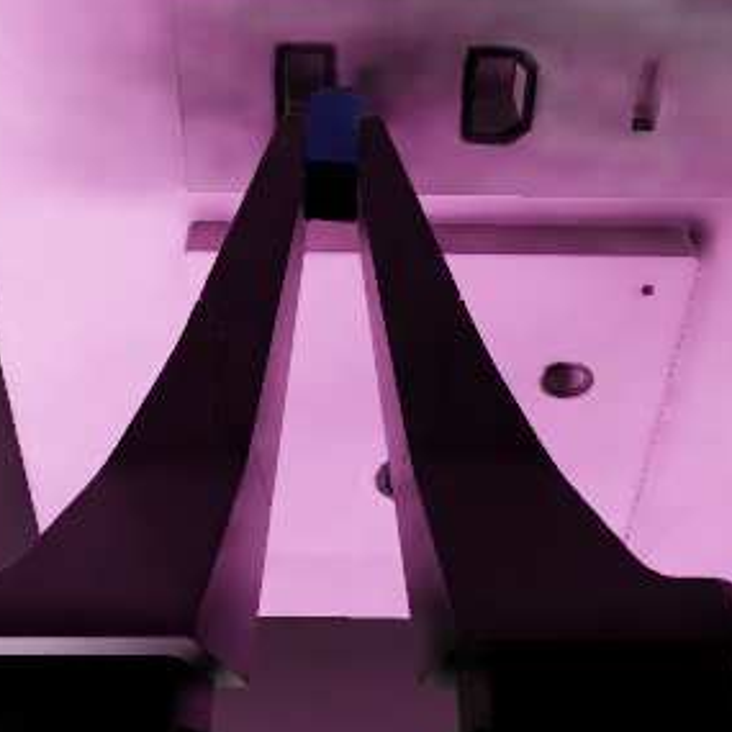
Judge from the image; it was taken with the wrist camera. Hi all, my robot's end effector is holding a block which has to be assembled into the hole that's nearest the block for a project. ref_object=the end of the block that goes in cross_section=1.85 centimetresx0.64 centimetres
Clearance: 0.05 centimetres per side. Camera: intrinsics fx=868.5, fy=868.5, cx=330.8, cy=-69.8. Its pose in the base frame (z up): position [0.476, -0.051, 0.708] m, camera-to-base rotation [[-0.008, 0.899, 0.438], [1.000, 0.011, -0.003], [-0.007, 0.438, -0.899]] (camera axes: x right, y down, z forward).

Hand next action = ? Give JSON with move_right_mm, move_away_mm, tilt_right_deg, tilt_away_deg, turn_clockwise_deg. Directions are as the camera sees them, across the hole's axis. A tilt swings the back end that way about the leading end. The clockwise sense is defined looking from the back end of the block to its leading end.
{"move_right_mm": -5.5, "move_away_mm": -3.8, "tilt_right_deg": 1, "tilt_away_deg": 20, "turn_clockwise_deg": -4}
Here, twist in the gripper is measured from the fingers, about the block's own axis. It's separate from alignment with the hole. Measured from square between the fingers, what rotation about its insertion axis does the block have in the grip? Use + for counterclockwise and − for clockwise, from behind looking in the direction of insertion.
-5°
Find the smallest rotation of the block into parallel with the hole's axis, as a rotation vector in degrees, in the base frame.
[-1, 20, 0]
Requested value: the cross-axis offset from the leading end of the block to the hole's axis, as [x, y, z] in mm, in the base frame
[-3.9, -5.5, 0.0]
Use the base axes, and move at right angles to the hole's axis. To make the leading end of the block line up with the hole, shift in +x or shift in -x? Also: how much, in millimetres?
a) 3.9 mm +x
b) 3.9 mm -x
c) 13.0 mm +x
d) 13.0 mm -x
b
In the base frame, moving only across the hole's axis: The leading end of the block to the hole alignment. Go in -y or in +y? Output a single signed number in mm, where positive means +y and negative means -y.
-5.5
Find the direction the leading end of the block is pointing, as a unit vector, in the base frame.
[0.34, 0.01, -0.94]
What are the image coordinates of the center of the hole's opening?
(305, 94)
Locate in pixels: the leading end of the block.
(333, 134)
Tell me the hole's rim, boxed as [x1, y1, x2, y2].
[284, 52, 325, 135]
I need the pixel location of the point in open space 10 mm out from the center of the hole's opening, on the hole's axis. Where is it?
(303, 128)
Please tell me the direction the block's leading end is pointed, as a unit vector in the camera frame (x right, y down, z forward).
[0.02, -0.10, 0.99]
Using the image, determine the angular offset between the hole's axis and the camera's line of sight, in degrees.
37
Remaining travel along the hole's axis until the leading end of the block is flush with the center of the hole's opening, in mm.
6.8 mm
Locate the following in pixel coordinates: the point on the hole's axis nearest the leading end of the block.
(304, 117)
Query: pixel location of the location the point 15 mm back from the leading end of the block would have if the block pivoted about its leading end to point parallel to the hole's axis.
(332, 191)
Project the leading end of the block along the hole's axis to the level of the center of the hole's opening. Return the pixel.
(333, 111)
